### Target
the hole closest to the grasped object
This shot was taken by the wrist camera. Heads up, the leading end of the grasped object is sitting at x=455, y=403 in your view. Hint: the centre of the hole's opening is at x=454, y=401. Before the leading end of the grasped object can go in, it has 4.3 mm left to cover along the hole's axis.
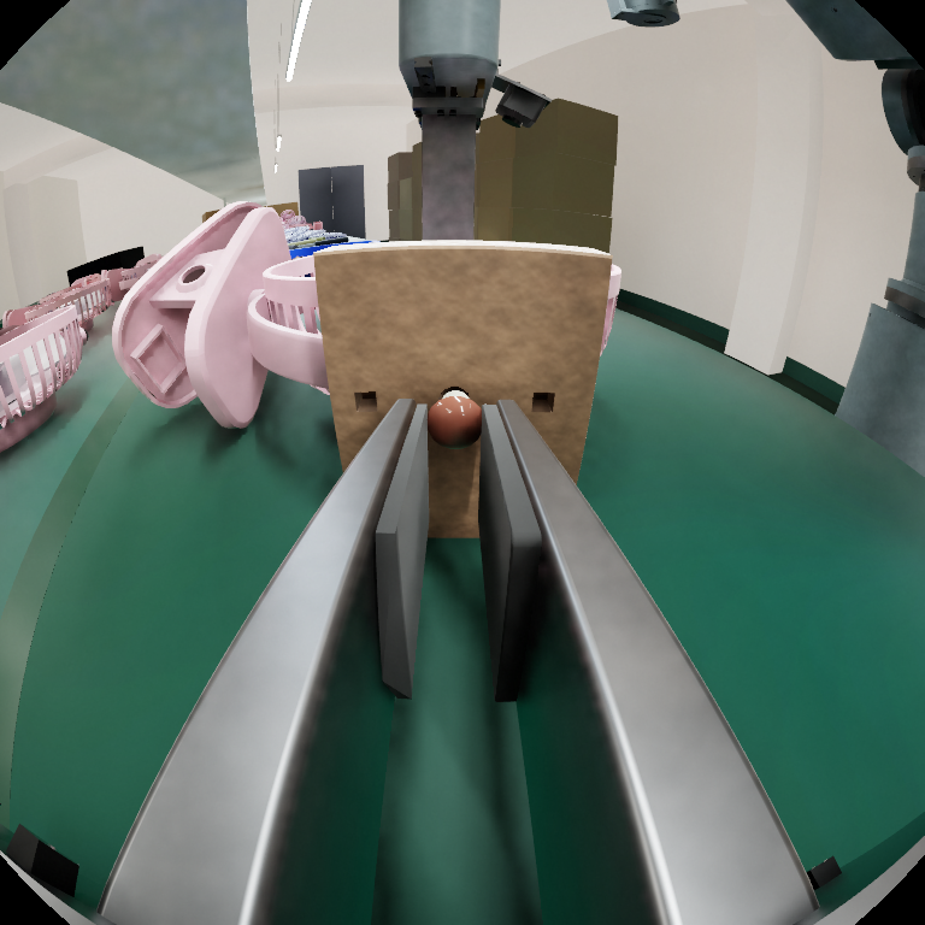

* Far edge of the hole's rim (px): x=454, y=415
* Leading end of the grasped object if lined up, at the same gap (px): x=454, y=409
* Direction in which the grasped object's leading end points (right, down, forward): [-0.01, -0.57, 0.82]
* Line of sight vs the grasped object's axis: 26.5°
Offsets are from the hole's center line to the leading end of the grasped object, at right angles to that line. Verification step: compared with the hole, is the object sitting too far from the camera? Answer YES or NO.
NO
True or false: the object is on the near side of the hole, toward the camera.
True
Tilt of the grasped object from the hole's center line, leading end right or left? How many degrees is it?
Left, 0.2°
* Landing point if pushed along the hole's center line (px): x=455, y=395
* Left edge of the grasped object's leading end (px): x=441, y=403
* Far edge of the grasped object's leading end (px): x=455, y=416
